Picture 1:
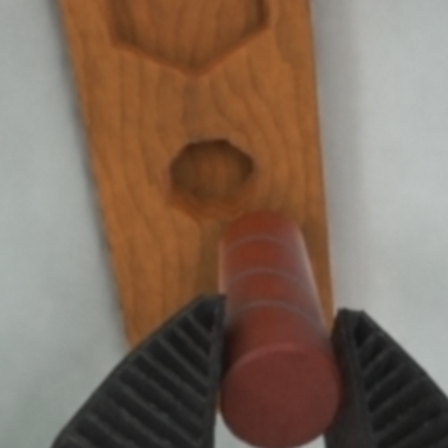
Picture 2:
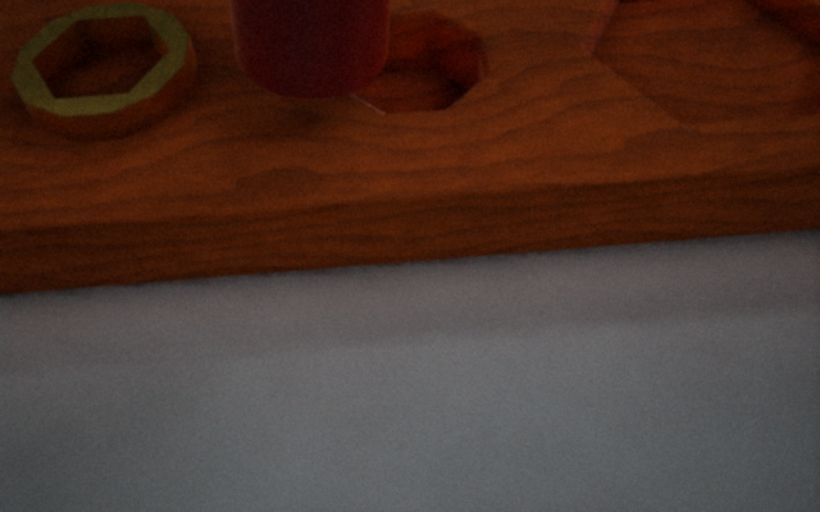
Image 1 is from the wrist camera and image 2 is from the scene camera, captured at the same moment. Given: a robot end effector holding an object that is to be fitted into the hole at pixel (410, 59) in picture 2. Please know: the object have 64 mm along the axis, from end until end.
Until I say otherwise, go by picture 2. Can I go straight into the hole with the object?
No. Tilt the object's back end 6.2 degrees to the left, pivoting on its leading end. Move the object 17 mm to the right and 11 mm away from the viewer. Then push it straight in.
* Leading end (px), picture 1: (261, 247)
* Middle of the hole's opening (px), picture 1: (212, 181)
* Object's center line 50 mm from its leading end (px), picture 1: (275, 356)
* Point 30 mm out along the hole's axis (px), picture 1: (213, 237)
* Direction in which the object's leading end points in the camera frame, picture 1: [-0.10, -0.21, 0.97]
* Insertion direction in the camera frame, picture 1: [-0.11, -0.32, 0.94]
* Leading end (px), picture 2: (312, 53)
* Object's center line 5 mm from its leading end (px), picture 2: (311, 27)
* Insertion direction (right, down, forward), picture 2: [0.03, 0.60, 0.80]
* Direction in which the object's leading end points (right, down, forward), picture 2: [-0.07, 0.61, 0.79]
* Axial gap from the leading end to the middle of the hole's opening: 13 mm
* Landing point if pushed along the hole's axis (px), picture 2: (321, 111)
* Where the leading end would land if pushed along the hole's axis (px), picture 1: (258, 224)
